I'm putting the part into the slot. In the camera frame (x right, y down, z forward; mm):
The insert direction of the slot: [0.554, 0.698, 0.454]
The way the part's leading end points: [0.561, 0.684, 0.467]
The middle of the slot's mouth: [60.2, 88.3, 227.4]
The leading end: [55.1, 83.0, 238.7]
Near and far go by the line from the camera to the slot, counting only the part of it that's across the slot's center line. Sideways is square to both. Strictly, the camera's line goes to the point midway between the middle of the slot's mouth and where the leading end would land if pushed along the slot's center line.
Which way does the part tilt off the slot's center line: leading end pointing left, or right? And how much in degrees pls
right, 1°
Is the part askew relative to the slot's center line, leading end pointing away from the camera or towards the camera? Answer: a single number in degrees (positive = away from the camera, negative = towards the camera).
1
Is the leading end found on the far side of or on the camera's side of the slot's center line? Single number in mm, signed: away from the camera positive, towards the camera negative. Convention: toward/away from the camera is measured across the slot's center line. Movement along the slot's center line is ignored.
13.4
